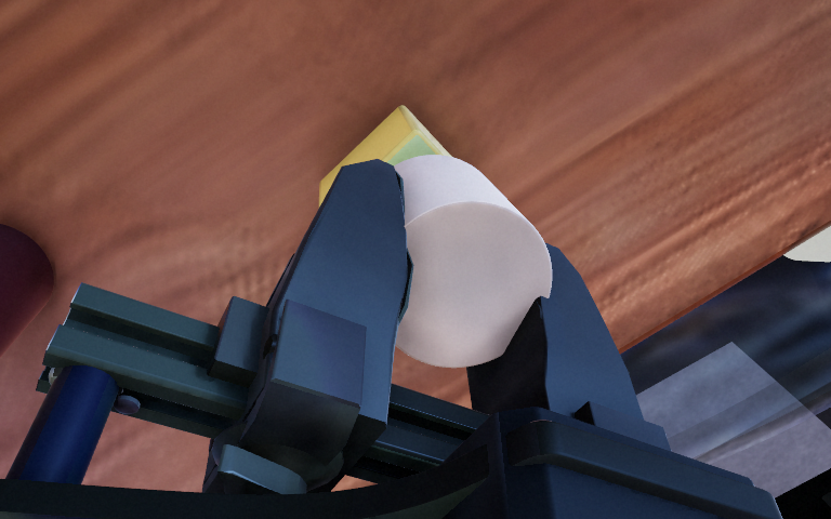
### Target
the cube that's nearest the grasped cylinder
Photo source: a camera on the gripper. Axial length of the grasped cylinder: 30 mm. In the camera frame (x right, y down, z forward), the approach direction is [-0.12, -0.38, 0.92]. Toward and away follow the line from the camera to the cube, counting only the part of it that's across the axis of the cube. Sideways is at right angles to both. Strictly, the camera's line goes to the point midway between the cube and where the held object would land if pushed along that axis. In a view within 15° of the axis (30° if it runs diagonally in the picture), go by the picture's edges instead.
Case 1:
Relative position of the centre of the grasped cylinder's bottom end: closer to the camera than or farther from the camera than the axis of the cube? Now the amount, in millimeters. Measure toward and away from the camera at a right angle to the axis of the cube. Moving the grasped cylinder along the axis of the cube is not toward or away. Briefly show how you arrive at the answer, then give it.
Leading end at [429, 226], cube at [414, 224]
Gap along the axis ≈ 10.7 mm
Pushed straight on, it lands at [422, 209]
Its miss has a component of 10.4 px closer to the camera
Scale that way ≈ 4.41 px/mm
Offset = 10.4 / 4.41 = 2.4 mm
Answer: 2.4 mm closer

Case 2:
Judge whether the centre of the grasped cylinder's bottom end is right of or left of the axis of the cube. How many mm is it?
2.9 mm right

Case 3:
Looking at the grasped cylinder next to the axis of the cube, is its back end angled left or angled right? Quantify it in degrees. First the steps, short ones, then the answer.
Leading end at [429, 226]
30 mm back along its center line: [464, 288]
If it were straight, that would be at [457, 289]
The difference has a component of 7.3 px right
At about 6.36 px/mm, that's 7.3 / 6.36 = 1.1 mm
Its back end leans asin(1.1 / 30) = 2° that way, so its leading end points left
Answer: 2° right
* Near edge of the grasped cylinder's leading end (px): [404, 160]
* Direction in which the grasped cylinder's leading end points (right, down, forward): [-0.16, -0.37, 0.91]
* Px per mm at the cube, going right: 4.7
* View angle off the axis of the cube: 21°
